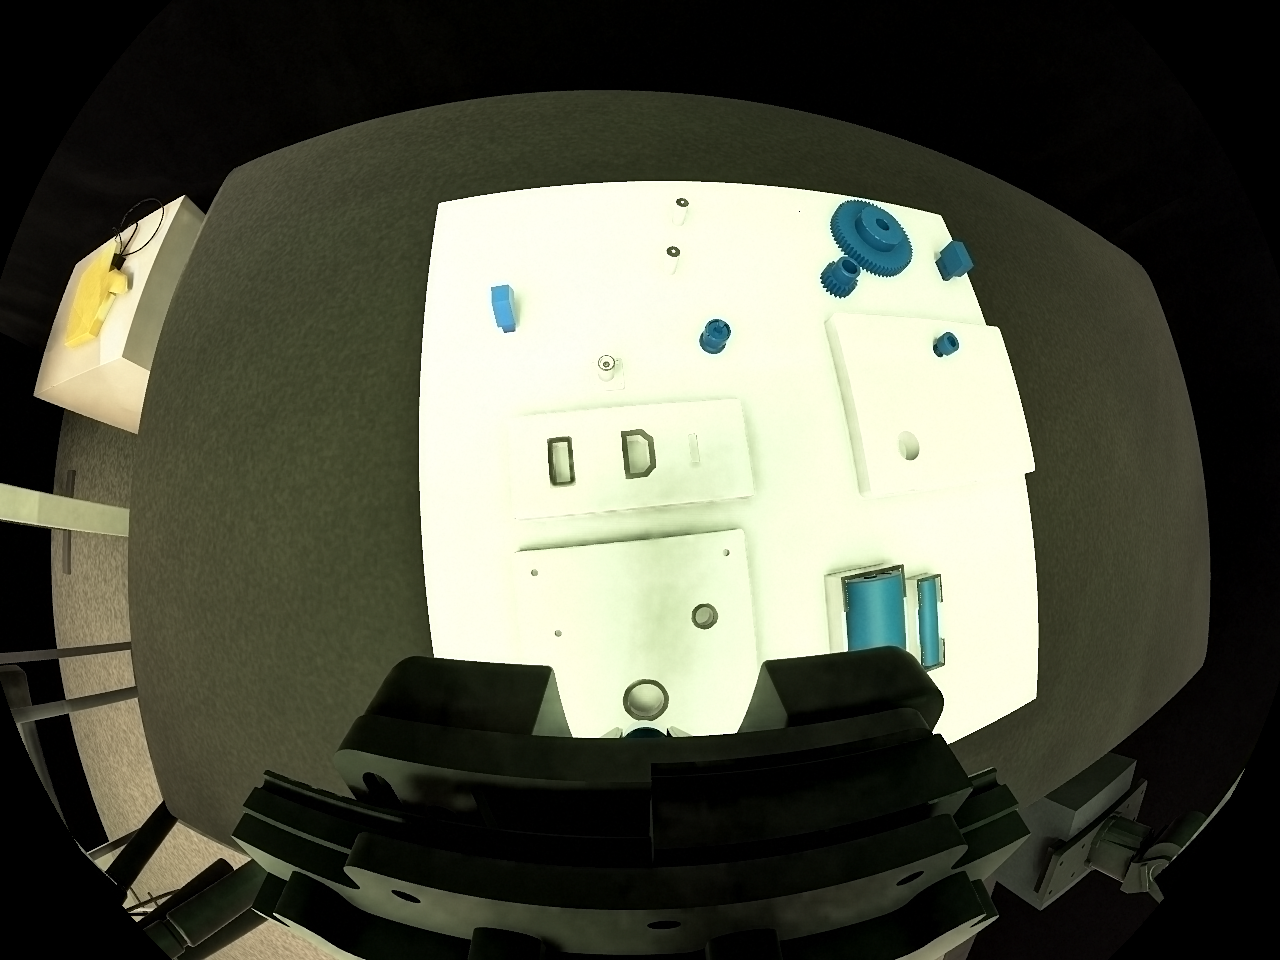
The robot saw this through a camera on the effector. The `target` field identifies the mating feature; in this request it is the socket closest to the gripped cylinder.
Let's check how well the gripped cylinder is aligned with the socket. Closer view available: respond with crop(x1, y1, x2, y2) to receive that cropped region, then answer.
crop(550, 670, 670, 790)
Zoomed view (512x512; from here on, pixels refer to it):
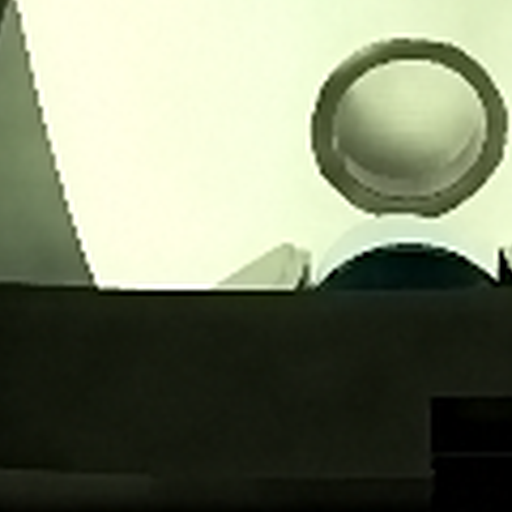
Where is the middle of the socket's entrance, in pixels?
(410, 131)
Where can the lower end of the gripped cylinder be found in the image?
(399, 295)
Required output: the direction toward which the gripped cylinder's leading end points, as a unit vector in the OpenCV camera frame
[-0.01, 0.46, 0.89]
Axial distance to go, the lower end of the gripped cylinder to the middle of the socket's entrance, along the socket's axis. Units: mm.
35.5 mm
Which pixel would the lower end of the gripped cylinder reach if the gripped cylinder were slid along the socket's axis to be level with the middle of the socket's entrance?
(373, 175)
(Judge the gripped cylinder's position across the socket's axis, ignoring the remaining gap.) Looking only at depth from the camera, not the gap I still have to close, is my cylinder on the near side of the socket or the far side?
It's on the far side.
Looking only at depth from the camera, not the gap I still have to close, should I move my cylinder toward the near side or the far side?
Toward the near side.
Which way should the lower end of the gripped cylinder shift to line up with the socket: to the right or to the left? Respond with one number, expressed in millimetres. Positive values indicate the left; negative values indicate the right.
-5.1
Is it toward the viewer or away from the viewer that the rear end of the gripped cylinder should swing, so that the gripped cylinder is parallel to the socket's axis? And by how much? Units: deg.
Away, 18 degrees
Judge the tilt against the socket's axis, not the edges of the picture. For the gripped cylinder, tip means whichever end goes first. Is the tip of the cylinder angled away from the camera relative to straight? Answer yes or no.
yes
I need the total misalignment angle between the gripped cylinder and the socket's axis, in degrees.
18 degrees
